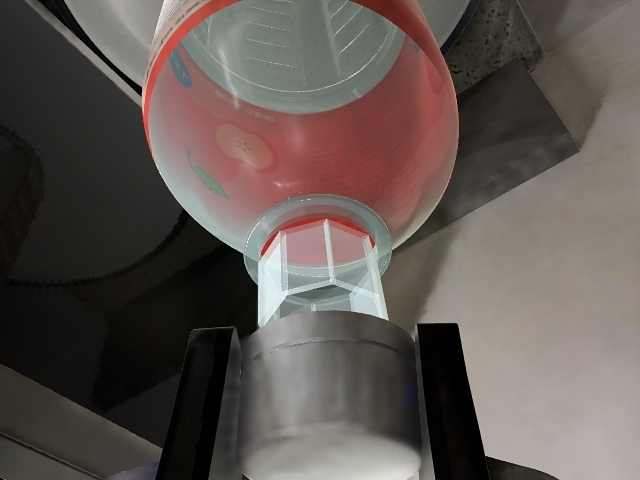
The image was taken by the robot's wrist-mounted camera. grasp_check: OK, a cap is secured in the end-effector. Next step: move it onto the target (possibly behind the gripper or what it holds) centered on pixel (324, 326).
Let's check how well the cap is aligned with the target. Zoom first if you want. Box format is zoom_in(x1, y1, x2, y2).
zoom_in(210, 90, 600, 480)
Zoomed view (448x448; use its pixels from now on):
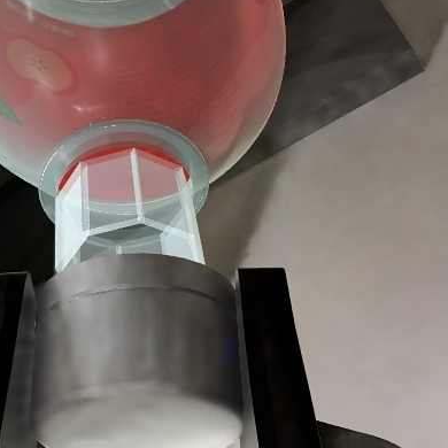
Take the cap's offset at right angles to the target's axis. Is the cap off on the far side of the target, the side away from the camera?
No
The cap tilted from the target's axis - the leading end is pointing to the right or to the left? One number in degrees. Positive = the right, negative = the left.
4
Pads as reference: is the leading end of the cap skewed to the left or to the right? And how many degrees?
1° left
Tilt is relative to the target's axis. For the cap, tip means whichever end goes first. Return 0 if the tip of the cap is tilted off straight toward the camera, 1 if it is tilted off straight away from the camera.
0
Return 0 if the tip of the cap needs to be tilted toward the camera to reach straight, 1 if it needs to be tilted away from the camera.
1
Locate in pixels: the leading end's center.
(136, 305)
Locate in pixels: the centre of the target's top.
(131, 271)
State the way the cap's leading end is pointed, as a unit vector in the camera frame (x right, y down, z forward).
[-0.01, -0.78, 0.63]
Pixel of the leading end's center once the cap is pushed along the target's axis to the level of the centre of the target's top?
(132, 258)
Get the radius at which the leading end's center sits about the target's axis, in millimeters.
3
